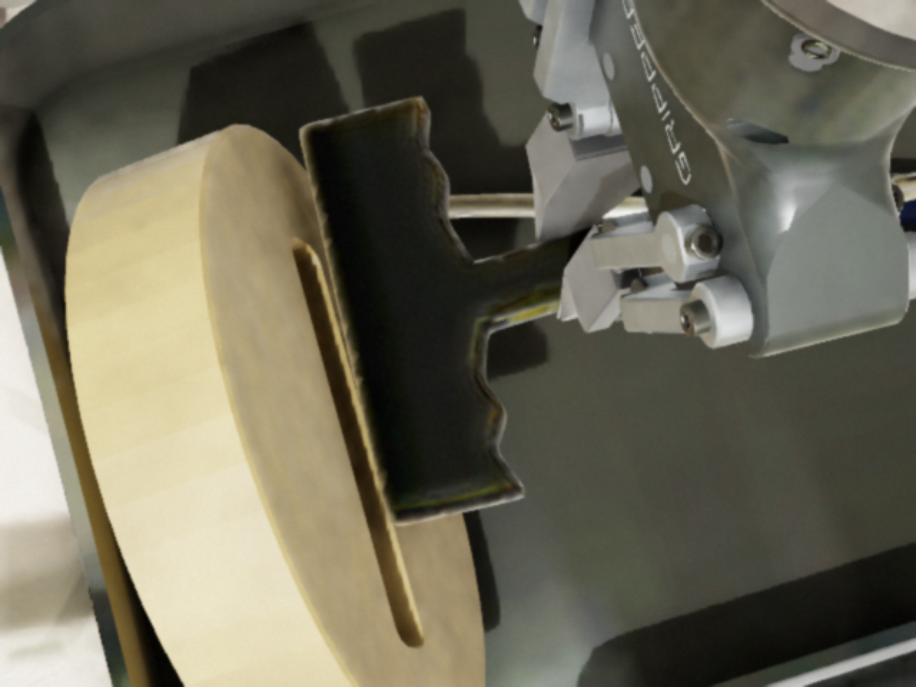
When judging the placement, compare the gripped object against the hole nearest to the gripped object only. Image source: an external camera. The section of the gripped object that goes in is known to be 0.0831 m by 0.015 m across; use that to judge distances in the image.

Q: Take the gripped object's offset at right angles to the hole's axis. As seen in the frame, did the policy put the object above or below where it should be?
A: Above
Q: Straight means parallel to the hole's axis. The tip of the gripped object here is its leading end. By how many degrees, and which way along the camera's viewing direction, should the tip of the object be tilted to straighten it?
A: 7° away from the camera
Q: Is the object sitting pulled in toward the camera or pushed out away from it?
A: Pushed out away from the camera, 5.7 mm.
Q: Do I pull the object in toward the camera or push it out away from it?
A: Pull it in toward the camera, 5.7 mm.
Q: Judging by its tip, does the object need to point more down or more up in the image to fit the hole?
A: down
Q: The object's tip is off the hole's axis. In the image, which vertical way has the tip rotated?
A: Up
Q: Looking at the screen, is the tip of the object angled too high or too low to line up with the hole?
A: Too high
